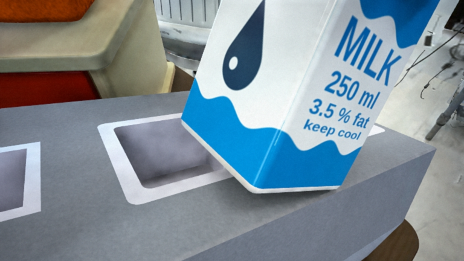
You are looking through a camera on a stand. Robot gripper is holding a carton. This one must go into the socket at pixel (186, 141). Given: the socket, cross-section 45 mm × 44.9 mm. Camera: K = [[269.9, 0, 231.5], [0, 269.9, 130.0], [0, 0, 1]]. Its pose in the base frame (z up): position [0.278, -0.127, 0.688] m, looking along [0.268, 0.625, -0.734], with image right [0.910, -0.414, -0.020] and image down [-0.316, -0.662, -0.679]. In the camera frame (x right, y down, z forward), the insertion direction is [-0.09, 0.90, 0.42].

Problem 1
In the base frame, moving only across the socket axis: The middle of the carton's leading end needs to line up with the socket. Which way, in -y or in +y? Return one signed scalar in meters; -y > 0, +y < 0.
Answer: -0.028
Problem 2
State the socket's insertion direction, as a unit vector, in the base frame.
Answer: [-0.25, -0.30, -0.92]
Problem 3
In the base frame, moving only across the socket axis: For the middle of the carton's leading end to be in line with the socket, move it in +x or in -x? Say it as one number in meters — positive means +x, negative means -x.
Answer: -0.015
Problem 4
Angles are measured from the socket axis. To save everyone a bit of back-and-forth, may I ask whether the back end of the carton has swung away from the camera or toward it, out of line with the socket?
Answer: Away
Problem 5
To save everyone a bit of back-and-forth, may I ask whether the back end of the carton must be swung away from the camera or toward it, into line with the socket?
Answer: Toward
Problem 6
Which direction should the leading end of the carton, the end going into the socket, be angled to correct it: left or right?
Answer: right
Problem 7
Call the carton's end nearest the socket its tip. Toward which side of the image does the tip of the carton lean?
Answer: Left
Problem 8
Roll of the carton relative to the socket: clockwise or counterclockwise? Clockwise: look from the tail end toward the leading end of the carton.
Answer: Counterclockwise
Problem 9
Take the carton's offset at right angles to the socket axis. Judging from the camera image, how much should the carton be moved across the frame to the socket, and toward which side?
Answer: 25 mm toward the left
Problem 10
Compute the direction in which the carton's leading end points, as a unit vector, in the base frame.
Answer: [-0.54, -0.29, -0.79]
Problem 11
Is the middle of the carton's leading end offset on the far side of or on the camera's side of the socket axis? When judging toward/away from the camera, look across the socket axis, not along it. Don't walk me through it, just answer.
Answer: Camera's side
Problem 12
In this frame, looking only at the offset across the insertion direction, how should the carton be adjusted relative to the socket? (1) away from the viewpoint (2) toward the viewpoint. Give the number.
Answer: 1
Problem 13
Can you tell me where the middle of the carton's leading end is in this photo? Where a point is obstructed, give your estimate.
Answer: x=256, y=158
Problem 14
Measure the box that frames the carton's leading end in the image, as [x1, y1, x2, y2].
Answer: [176, 125, 338, 198]
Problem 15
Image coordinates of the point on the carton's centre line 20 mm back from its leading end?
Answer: x=282, y=99
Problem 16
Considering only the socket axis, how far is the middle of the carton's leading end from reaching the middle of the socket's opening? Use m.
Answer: 0.006 m
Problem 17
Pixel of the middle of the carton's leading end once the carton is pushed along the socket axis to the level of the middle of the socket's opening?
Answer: x=254, y=175
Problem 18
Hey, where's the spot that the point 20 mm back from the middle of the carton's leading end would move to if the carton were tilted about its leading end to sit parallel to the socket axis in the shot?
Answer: x=265, y=97
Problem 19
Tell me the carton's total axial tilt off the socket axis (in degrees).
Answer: 19
